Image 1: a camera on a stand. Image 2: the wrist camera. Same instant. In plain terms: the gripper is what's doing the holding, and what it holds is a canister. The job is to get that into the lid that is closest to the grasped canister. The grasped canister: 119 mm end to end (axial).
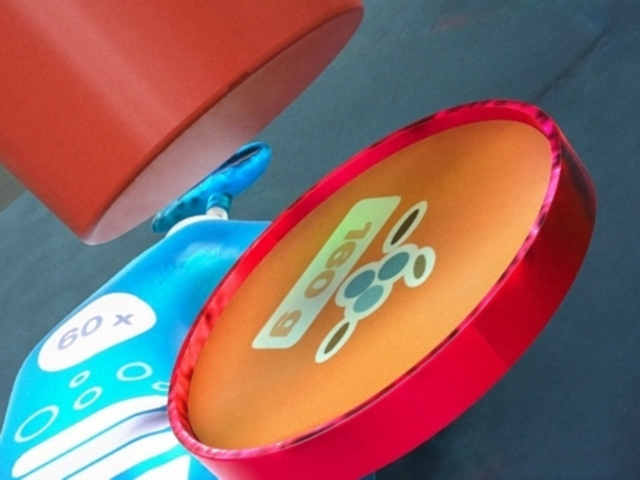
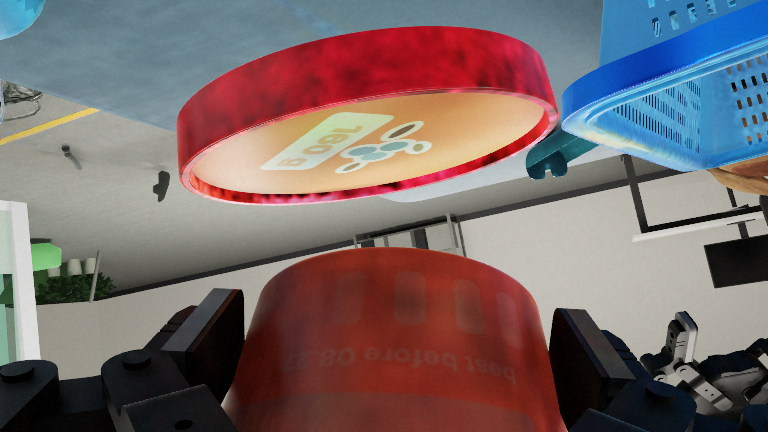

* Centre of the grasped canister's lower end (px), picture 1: [228, 128]
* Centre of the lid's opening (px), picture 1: [357, 271]
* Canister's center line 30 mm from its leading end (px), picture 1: [143, 29]
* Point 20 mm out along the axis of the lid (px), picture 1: [306, 212]
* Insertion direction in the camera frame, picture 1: [0.60, 0.69, 0.40]
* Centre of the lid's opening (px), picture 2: [372, 162]
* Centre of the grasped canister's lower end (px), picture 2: [397, 316]
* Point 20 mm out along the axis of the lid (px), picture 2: [382, 224]
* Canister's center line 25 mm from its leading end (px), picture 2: [393, 398]
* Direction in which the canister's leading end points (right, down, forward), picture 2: [0.05, -0.82, 0.57]
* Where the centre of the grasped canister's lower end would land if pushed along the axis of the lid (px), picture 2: [370, 163]
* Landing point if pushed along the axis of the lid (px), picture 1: [355, 274]
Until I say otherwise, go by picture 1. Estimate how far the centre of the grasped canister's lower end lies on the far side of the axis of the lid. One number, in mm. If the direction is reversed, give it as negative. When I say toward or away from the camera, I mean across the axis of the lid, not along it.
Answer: -0.4
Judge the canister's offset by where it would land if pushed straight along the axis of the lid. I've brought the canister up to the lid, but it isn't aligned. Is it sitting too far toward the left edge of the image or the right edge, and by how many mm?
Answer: The left edge, 0.7 mm
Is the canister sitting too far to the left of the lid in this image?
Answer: Yes
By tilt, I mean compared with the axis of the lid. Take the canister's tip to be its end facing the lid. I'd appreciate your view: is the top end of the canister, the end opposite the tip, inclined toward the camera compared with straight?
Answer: No
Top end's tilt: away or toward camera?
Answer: away
